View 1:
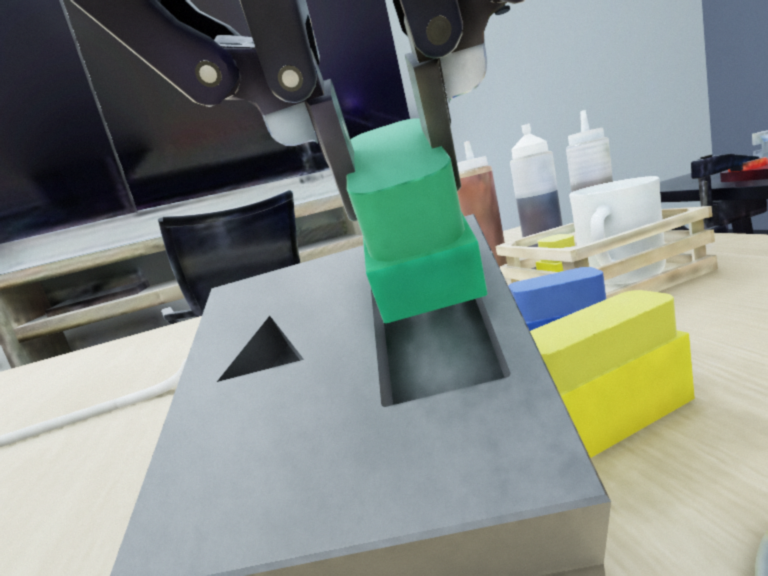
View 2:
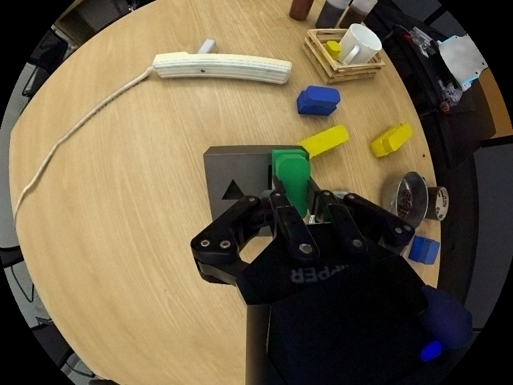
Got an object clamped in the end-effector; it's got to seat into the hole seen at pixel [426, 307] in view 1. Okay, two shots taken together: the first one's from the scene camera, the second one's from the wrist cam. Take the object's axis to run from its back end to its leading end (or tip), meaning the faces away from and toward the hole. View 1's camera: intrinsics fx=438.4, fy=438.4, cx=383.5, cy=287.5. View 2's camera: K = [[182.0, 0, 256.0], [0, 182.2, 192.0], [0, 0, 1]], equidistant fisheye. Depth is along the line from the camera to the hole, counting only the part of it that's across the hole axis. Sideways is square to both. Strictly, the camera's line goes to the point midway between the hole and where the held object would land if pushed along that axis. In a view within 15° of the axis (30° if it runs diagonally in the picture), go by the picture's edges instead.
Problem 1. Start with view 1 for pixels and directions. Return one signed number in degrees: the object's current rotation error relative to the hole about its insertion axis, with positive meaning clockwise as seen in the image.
-1.6
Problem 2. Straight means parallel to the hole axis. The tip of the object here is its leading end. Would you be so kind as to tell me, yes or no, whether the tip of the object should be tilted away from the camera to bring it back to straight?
Yes
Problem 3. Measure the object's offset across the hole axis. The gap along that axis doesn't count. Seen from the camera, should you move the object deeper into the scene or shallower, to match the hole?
Shallower
